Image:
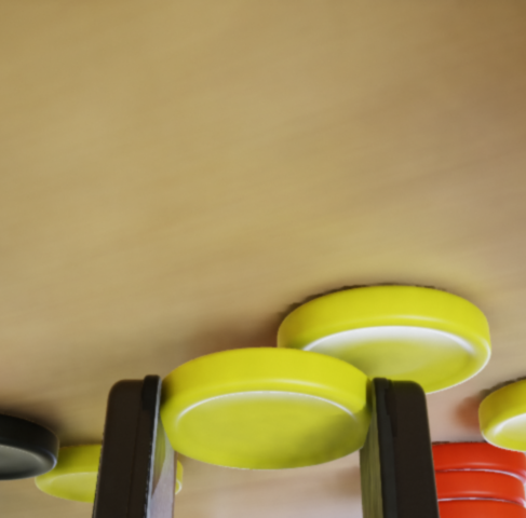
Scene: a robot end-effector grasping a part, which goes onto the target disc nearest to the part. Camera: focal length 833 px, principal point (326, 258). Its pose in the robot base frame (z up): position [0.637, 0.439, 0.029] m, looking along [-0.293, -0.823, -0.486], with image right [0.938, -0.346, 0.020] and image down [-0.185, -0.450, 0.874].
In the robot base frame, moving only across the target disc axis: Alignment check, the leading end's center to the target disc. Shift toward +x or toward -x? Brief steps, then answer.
Move to the right ≈ 17.2 mm, along [0.94, -0.34, 0.00]
Move further from the camera ≈ 0.8 mm, along [-0.34, -0.94, 0.00]
x: 17.2 × 0.94 + 0.8 × -0.34 = 15.9 mm
Answer: +x
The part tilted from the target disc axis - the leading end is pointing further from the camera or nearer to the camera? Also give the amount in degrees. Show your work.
Leading end at (267, 395)
10 mm back along its center line: (266, 462)
If it were straight, that would be at (266, 464)
The difference has a component of 1.7 px nearer to the camera
At about 2.02 px/mm, that's 1.7 / 2.02 = 0.8 mm
Its rear end leans asin(0.8 / 10) = 5° that way, so its leading end points further from the camera
Answer: further, 5 degrees
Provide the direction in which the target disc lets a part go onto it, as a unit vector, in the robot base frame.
[0.00, 0.00, -1.00]
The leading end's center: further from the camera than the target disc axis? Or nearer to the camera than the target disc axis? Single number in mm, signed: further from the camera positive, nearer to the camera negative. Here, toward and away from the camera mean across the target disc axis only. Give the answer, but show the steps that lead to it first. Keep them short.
Leading end at (267, 395), target disc at (384, 365)
Gap along the axis ≈ 4.7 mm
Pushed straight on, it lands at (268, 365)
Its miss has a component of 2.1 px nearer to the camera
Scale that way ≈ 2.52 px/mm
Offset = 2.1 / 2.52 = 0.8 mm
Answer: -0.8
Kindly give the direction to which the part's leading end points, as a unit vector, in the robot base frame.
[-0.03, -0.08, -1.00]
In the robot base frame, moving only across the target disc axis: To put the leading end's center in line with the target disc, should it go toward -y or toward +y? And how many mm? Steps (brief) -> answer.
Move to the right ≈ 17.2 mm, along [0.94, -0.34, 0.00]
Move further from the camera ≈ 0.8 mm, along [-0.34, -0.94, 0.00]
y: 17.2 × -0.34 + 0.8 × -0.94 = -6.6 mm
Answer: -y, 6.6 mm
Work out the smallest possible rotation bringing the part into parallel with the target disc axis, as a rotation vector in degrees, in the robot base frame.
[5, -2, 0]
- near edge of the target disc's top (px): (390, 320)
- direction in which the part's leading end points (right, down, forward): [-0.02, -0.83, 0.56]
